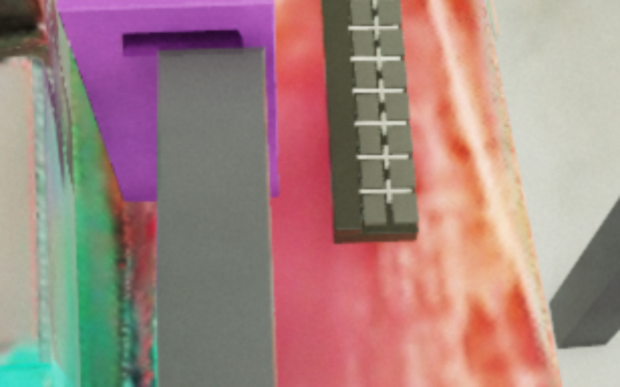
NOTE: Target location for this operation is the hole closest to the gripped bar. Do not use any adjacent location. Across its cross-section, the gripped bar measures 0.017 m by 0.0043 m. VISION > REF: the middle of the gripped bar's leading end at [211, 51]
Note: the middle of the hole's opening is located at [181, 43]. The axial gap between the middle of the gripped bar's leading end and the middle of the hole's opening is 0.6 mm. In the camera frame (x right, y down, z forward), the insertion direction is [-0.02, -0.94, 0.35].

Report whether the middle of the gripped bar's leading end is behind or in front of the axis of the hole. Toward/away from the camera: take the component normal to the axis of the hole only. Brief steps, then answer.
Leading end at [211, 51], hole at [181, 43]
Gap along the axis ≈ 0.6 mm
Pushed straight in, it lands at [211, 48]
Its miss has a component of 4.9 px away from the viewer
Scale that way ≈ 3.38 px/mm
Offset = 4.9 / 3.38 = 1.4 mm
Answer: Behind
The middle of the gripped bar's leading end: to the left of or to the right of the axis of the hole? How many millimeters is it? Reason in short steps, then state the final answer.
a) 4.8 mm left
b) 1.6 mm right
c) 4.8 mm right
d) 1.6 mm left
Leading end at [211, 51], hole at [181, 43]
Gap along the axis ≈ 0.6 mm
Pushed straight in, it lands at [211, 48]
Its miss has a component of 30.2 px to the right
Scale that way ≈ 6.33 px/mm
Offset = 30.2 / 6.33 = 4.8 mm
Answer: c
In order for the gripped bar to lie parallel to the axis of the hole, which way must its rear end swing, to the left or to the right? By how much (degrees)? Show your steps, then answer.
Leading end at [211, 51]
50 mm back along its center line: [216, 354]
If it were straight, that would be at [214, 355]
The difference has a component of 2.4 px to the right
At about 7.0 px/mm, that's 2.4 / 7.0 = 0.3 mm
Its rear end leans asin(0.3 / 50) = 0° that way
Answer: 0°
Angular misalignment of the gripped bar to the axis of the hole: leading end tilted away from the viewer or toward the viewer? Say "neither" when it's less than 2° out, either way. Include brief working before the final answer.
If it were straight, the gripped bar would be seen about 59° from end-on
It's seen about 58° from end-on
Its rear end leans 59 - 58 = 1° toward the viewer, so its leading end points away from the viewer
Answer: neither
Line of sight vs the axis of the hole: 58°
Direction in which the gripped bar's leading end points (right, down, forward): [-0.03, -0.93, 0.36]
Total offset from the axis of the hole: 5.0 mm
